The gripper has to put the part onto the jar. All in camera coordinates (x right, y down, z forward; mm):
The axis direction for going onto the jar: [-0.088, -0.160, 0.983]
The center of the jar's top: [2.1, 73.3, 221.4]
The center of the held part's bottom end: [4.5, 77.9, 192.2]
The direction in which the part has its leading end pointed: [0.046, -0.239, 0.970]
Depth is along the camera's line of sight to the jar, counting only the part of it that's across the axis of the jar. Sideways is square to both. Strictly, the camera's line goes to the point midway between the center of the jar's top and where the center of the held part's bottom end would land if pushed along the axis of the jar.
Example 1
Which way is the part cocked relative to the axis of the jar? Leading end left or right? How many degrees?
8 degrees right

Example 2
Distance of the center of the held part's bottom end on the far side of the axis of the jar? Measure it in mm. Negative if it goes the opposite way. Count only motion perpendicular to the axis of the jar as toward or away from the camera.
-0.2

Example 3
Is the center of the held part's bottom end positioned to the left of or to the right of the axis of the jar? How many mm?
0.2 mm left

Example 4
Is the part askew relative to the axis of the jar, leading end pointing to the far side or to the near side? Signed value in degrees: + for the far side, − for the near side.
-3
